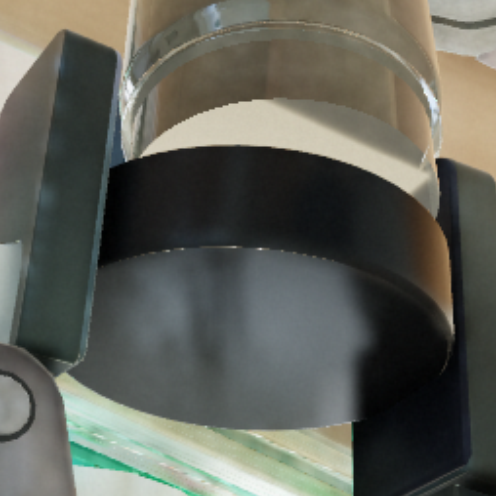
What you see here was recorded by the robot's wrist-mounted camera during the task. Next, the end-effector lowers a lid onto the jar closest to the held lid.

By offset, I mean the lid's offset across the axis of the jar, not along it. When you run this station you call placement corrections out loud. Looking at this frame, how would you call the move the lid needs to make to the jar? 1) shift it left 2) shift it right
2
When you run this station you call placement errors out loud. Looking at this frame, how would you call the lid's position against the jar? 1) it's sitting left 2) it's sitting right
1
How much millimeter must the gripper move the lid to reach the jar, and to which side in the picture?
4.0 mm to the right
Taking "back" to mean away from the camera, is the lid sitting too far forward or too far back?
too far forward
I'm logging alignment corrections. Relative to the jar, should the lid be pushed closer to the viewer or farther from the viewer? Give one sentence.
It should be pushed farther from the viewer.
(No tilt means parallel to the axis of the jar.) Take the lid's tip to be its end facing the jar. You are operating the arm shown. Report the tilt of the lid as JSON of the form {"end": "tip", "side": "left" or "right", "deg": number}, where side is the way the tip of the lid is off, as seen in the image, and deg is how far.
{"end": "tip", "side": "right", "deg": 2}
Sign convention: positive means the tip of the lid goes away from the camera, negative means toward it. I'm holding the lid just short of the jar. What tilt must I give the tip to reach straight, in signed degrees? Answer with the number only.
6
